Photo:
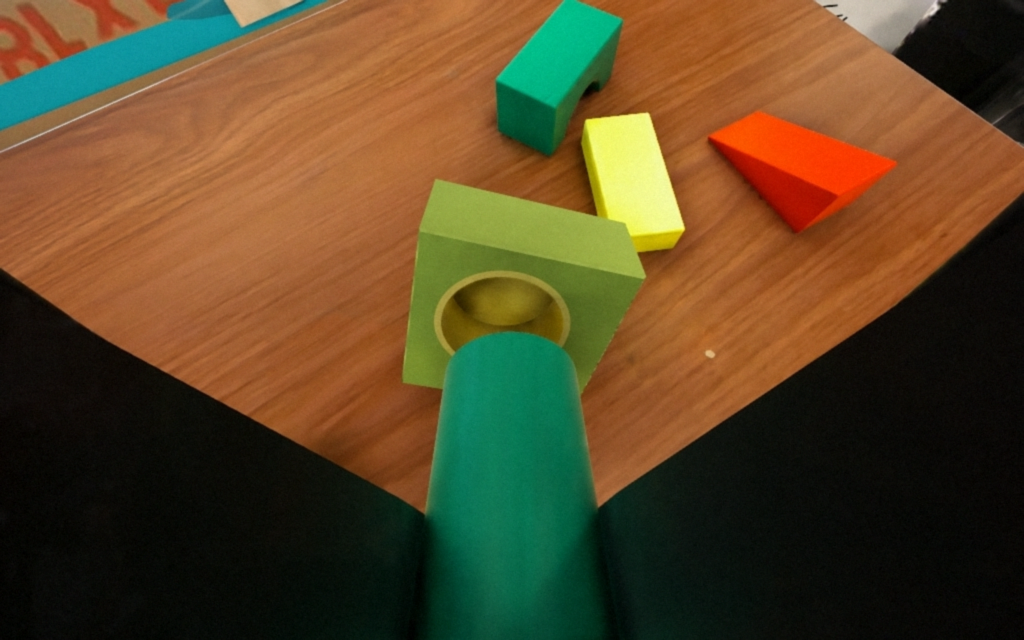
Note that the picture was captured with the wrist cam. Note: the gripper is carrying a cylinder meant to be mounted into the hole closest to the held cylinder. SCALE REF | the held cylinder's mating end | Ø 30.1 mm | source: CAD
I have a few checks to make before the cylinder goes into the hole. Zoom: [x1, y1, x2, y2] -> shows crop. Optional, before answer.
[260, 140, 760, 640]
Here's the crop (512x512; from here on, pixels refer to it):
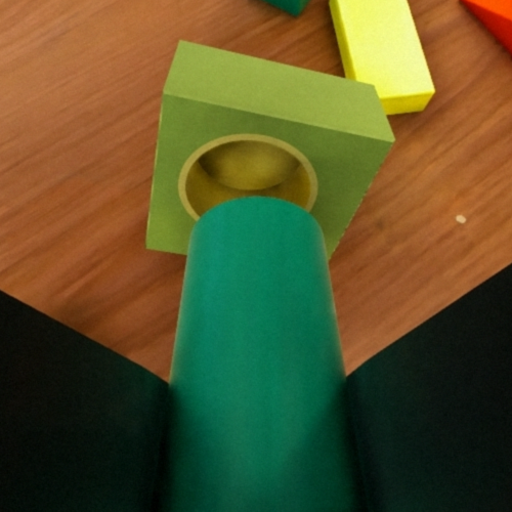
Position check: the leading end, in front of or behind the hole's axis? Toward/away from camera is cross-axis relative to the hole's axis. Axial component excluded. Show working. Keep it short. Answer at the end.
Leading end at [256, 242], hole at [248, 191]
Gap along the axis ≈ 14.6 mm
Pushed straight in, it lands at [257, 198]
Its miss has a component of 6.3 px away from the viewer
Scale that way ≈ 2.98 px/mm
Offset = 6.3 / 2.98 = 2.1 mm
Final answer: Behind
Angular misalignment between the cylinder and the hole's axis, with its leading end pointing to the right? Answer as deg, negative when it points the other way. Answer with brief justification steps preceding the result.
Leading end at [256, 242]
30 mm back along its center line: [257, 375]
If it were straight, that would be at [255, 374]
The difference has a component of 1.6 px to the right
At about 5.78 px/mm, that's 1.6 / 5.78 = 0.3 mm
Its back end leans asin(0.3 / 30) = 1° that way, so its leading end points to the left
Final answer: -1
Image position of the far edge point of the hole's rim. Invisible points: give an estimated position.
[247, 234]
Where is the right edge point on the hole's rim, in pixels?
[311, 193]
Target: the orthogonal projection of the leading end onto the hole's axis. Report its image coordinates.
[246, 236]
